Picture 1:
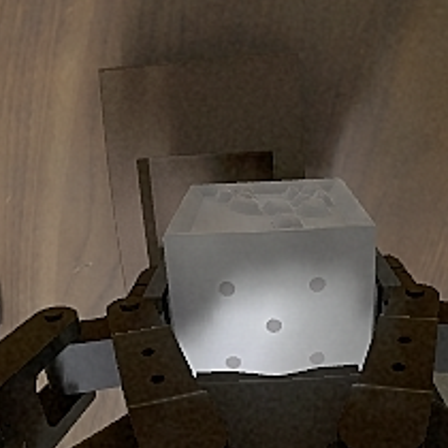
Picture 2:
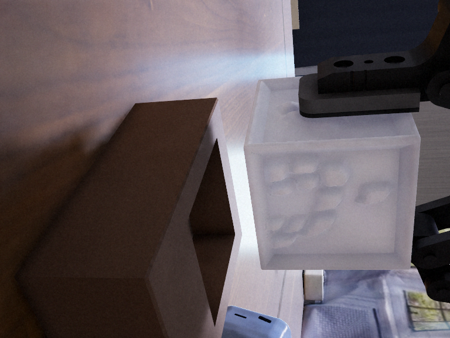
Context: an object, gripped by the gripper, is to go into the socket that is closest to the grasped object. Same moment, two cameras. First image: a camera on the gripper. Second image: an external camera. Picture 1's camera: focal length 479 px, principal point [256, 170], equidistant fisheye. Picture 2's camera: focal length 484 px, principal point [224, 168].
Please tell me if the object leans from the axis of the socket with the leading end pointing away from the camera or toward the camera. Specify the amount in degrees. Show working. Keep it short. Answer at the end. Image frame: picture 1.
Leading end at [269, 252]
50 mm back along its center line: [273, 321]
If it were straight, that would be at [274, 317]
The difference has a component of 4.0 px away from the camera
At about 3.27 px/mm, that's 4.0 / 3.27 = 1.2 mm
Its rear end leans asin(1.2 / 50) = 1° that way, so its leading end points toward the camera
Answer: 1° toward

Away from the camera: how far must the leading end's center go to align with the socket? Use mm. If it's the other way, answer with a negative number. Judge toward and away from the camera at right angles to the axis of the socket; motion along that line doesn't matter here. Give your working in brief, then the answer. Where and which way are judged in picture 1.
Picture 1: leading end at [269, 252], socket at [209, 221]
Picture 2: leading end at [259, 170], socket at [215, 228]
Let g be the gap along the axis, d the offset away from picture 1's camera, and s the offset to the right in picture 1
s ≈ 23.6 mm
In picture 1 it looks 4.4 mm out along the axis: 0.3 g + 0.93 d - 0.19 s = 4.4
In picture 2 it looks 16.9 mm out along the axis: 0.97 g + 0.21 d - 0.13 s = 16.9
Solving: g = 19.9 mm, d = 3.1 mm
Answer: -3.1
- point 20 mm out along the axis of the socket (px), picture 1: [204, 237]
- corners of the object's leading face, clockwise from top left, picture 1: [190, 184], [341, 177], [340, 311], [203, 318]
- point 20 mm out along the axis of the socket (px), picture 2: [264, 228]
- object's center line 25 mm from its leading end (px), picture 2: [325, 168]
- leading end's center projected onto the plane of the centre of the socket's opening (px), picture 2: [209, 172]
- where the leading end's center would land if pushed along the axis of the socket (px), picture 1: [267, 235]

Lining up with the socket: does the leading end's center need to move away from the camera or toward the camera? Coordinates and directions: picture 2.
away

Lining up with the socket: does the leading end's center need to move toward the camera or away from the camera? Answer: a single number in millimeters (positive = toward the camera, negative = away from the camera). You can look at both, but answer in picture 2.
-8.2
